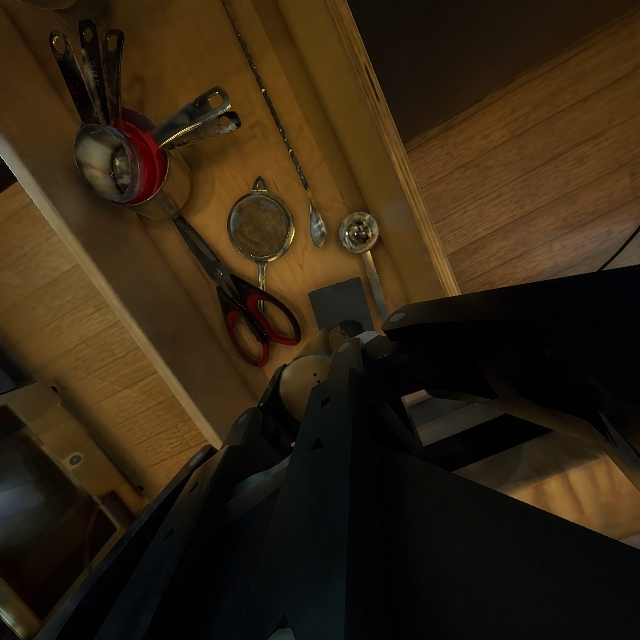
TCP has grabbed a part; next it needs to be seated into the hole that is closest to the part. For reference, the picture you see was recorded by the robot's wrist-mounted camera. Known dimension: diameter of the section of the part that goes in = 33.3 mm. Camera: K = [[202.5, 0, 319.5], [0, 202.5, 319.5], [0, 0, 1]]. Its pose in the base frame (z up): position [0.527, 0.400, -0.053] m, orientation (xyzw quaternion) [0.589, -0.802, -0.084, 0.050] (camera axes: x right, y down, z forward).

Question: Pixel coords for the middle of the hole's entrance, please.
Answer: (349, 336)
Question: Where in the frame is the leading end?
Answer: (330, 347)
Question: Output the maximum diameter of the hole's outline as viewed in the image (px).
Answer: 34
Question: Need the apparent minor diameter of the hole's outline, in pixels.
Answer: 33
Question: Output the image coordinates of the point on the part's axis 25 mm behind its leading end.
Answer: (328, 355)
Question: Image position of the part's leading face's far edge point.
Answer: (336, 366)
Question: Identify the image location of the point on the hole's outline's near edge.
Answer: (344, 320)
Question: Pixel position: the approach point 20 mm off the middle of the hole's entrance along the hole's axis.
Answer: (351, 341)
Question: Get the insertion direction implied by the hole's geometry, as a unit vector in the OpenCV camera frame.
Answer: [0.02, -0.19, 0.98]
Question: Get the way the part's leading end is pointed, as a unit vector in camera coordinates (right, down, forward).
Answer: [0.12, -0.09, 0.99]
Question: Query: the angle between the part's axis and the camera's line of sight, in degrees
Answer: 13.5
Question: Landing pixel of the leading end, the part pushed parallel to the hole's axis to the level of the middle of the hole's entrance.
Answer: (328, 328)
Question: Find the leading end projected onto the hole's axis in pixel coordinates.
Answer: (359, 358)
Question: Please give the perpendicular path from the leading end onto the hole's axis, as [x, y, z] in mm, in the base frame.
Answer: [-15.9, -19.5, 0.0]
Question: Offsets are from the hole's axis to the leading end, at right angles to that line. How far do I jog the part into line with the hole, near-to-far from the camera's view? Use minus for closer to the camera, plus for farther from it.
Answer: +15.6 mm
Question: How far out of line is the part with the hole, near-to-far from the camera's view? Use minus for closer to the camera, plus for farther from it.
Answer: -15.6 mm
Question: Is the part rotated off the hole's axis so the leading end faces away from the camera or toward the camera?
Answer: Away
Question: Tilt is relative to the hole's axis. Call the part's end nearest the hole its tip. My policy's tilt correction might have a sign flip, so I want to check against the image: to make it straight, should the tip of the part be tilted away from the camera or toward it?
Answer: The tip should be tilted toward the camera.
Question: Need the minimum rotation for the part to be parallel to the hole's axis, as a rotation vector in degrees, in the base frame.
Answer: [4, -7, 0]
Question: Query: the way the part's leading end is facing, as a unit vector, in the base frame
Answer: [-0.13, -0.06, -0.99]
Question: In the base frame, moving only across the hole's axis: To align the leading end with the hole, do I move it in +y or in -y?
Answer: -y
